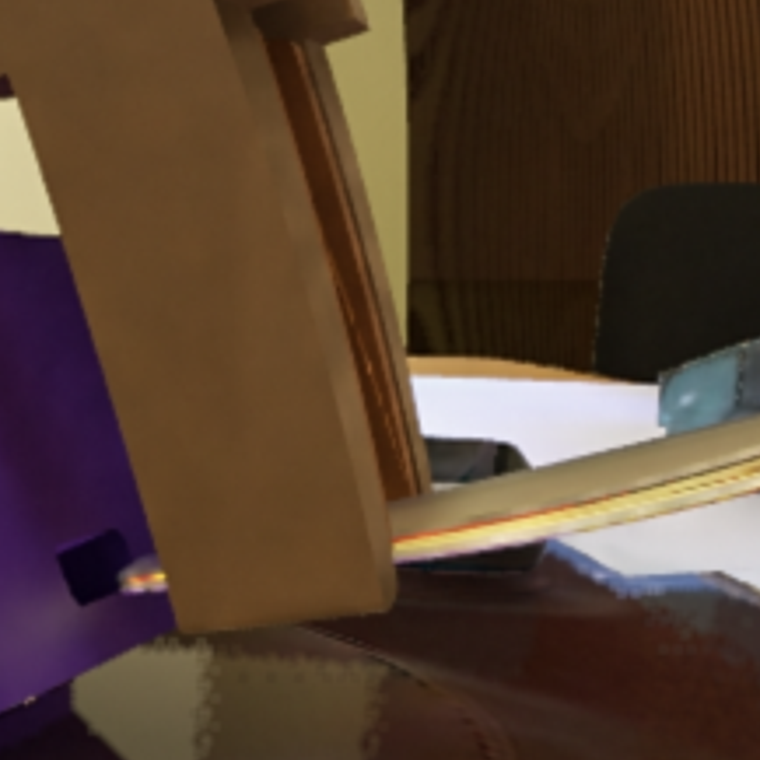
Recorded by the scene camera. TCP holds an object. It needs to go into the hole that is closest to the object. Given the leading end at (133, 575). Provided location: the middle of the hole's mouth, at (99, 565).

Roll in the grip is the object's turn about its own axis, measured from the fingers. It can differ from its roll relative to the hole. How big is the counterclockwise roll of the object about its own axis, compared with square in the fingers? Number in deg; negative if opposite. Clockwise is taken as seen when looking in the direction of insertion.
+0.2
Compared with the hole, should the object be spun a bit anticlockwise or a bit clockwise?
clockwise
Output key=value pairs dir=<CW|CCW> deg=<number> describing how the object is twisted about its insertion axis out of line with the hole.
dir=CCW deg=9.1
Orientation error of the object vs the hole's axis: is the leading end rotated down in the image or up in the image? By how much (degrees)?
up, 11.6°
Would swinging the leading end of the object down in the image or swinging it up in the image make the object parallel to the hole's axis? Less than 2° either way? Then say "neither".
down
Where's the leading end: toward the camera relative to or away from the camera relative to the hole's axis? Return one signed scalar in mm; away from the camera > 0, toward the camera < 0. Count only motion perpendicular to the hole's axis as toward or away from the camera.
-0.3
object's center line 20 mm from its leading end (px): (385, 532)
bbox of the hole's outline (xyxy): [52, 526, 141, 609]
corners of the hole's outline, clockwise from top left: (52, 547), (119, 526), (141, 582), (76, 609)
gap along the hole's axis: 2.8 mm
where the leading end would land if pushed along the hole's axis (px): (104, 586)
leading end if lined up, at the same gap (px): (127, 554)
